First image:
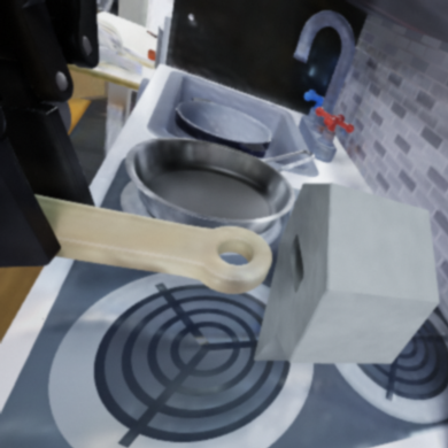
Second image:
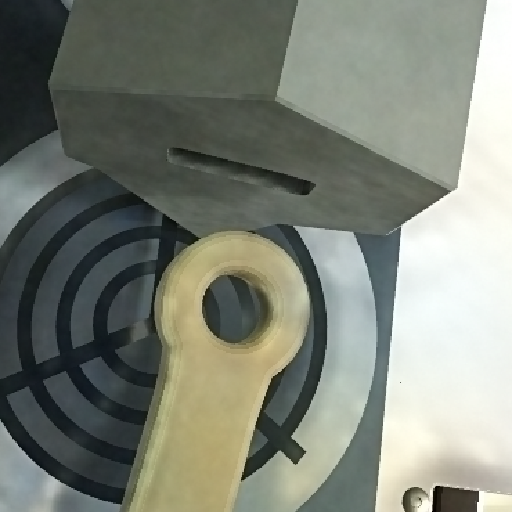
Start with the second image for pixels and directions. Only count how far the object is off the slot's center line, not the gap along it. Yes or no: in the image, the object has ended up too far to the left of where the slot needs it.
No
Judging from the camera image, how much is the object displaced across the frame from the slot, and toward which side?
5.1 mm toward the right
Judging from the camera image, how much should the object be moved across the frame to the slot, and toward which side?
5.1 mm toward the left
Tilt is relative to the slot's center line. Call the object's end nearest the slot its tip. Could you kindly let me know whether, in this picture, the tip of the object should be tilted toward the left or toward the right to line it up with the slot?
The tip should be tilted toward the left.
